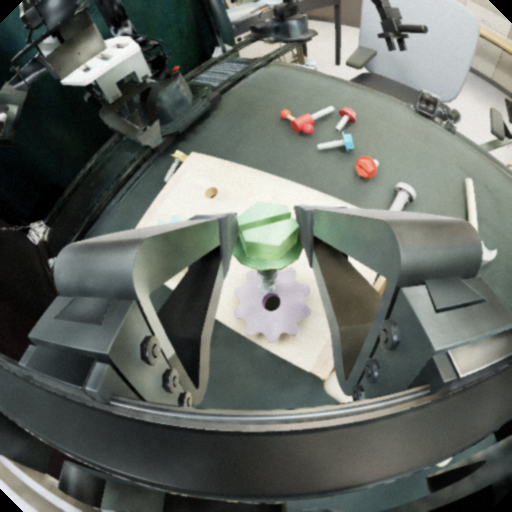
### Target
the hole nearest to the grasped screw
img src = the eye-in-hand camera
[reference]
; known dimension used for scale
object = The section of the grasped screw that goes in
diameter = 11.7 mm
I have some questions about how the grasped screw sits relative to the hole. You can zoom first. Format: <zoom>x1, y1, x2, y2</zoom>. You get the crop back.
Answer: <zoom>230, 230, 330, 330</zoom>
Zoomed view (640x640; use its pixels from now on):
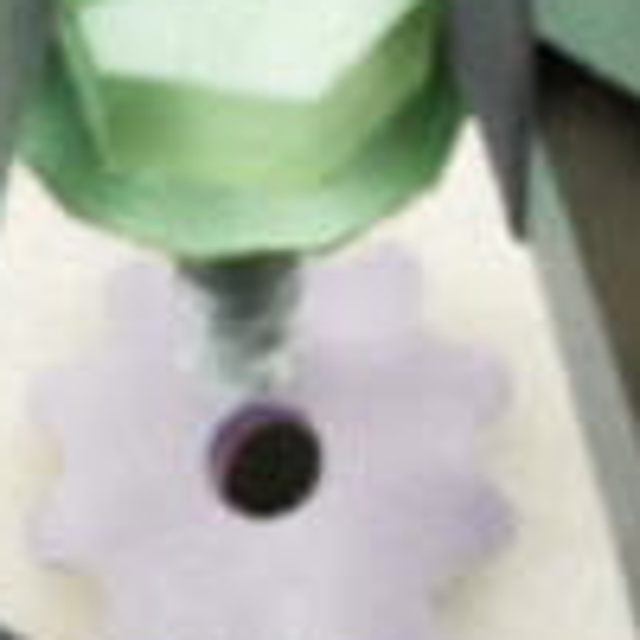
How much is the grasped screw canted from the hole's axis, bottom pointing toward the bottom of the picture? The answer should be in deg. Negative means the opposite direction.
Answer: +15.2
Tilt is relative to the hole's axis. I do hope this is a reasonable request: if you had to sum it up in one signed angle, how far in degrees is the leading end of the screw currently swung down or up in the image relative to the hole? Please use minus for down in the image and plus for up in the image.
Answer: -15.2°
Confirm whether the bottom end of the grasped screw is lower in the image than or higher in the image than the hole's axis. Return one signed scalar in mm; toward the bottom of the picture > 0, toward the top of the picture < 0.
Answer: -9
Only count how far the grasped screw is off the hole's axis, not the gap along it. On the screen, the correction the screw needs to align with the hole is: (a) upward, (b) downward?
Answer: (b) downward
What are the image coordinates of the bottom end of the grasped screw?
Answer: [232, 357]
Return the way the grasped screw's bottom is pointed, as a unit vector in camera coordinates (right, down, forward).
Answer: [0.04, 0.58, 0.82]
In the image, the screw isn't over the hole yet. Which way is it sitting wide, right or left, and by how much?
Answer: Left, 2 mm
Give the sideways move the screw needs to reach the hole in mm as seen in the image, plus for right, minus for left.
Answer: +2 mm
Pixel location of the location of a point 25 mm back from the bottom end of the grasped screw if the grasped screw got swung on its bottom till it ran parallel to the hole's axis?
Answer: [188, 290]
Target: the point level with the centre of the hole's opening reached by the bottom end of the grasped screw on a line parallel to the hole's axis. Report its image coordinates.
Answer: [244, 376]
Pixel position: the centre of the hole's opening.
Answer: [263, 460]
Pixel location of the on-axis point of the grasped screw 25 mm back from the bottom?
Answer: [231, 217]
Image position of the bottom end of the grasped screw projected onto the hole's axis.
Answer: [252, 446]
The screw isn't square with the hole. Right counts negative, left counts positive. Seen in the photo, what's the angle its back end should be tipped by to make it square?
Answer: 8.2°
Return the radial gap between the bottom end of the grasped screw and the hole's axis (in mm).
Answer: 9
